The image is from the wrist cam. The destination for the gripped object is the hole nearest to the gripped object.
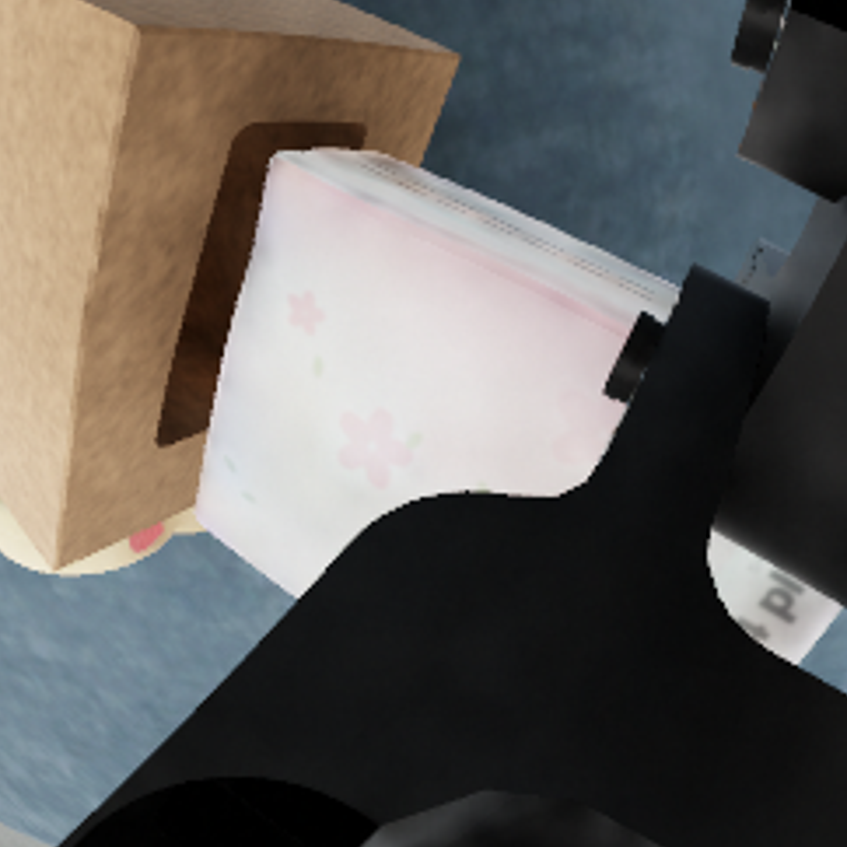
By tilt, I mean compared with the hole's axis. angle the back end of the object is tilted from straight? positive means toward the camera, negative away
-2°

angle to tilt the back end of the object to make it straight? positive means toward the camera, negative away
+2°

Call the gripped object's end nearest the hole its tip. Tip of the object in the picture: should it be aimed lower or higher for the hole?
higher

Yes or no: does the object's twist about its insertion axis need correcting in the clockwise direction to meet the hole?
No

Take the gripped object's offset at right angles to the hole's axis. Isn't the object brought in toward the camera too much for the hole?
Yes

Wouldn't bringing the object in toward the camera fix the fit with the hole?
No
